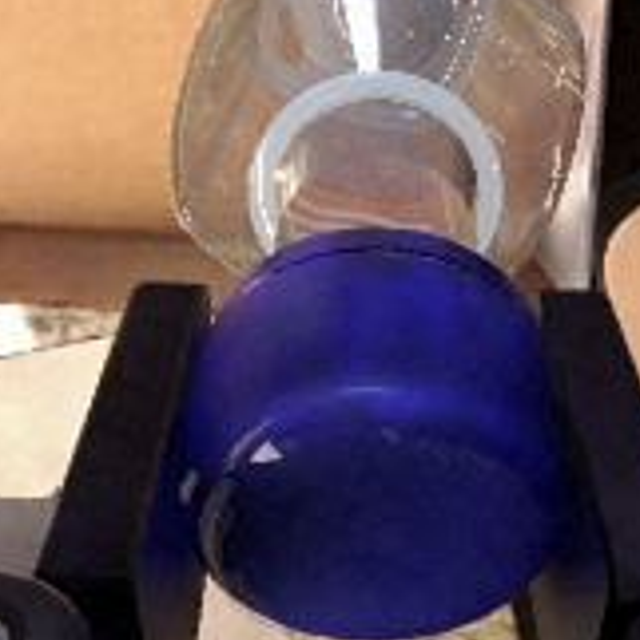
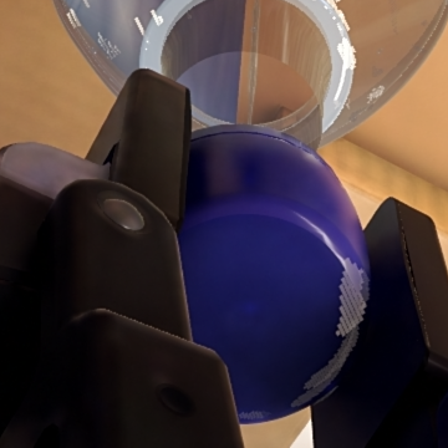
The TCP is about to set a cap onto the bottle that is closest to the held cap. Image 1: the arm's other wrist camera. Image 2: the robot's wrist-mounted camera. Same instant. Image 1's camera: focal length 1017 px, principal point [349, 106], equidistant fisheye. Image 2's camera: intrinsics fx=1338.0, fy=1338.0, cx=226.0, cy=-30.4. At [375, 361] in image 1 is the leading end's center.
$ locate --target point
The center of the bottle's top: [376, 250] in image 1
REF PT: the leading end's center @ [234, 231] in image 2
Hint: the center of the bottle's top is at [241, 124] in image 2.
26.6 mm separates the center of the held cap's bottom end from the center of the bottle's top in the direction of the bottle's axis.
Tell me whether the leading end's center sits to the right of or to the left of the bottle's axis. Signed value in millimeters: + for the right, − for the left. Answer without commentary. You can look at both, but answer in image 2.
0.0
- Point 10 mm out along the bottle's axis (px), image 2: [239, 160]
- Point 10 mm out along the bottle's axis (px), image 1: [377, 287]
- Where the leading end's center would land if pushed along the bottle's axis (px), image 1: [374, 246]
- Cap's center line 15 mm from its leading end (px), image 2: [241, 288]
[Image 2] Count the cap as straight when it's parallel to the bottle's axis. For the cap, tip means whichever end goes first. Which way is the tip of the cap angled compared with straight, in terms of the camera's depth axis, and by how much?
Away from the camera, 8°
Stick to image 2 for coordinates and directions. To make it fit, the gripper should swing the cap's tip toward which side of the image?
Right
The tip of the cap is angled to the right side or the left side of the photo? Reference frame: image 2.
It is angled to the left side.
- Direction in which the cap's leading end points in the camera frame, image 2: [-0.04, -0.24, 0.97]
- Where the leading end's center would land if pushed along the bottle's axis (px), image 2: [241, 128]
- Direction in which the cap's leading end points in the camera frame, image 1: [0.03, -0.41, 0.91]
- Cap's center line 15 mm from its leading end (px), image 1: [373, 480]
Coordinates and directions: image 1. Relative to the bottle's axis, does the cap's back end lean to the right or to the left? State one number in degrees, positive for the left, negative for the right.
1
